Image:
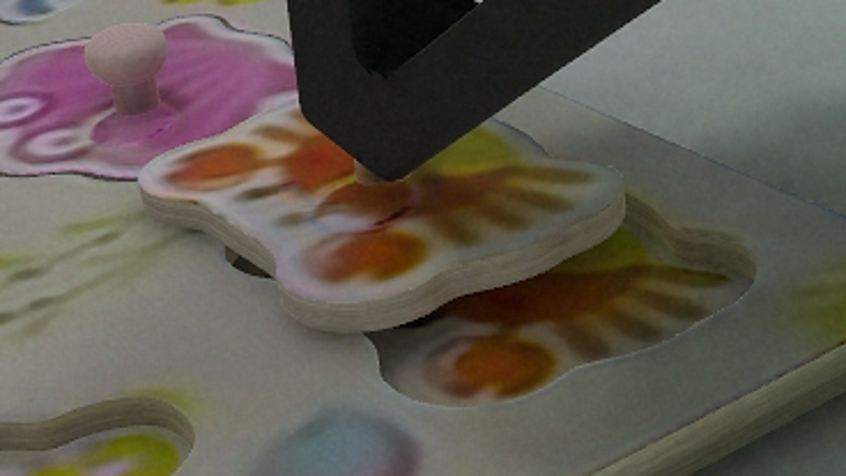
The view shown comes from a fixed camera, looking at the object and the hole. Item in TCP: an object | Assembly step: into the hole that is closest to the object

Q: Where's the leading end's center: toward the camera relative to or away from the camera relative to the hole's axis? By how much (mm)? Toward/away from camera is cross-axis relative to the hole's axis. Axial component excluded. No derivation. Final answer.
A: 15 mm away
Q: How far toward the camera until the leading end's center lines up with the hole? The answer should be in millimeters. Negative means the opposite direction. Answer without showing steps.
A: 15
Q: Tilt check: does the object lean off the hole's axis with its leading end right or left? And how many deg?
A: 0 degrees
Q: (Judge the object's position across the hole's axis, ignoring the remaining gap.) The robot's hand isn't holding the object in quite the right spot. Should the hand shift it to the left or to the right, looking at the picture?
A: It should shift it to the right.
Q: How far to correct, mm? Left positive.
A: -11 mm
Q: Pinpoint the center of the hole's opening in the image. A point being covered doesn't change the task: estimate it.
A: (473, 253)
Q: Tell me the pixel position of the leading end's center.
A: (371, 204)
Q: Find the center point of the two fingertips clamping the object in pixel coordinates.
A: (381, 124)
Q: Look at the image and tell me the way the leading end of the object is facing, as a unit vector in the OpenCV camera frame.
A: [0.15, 0.89, 0.43]
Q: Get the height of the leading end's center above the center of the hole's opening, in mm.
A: 1
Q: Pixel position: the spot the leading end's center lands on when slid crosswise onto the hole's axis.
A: (472, 246)
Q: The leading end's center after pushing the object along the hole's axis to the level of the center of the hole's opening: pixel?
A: (372, 211)
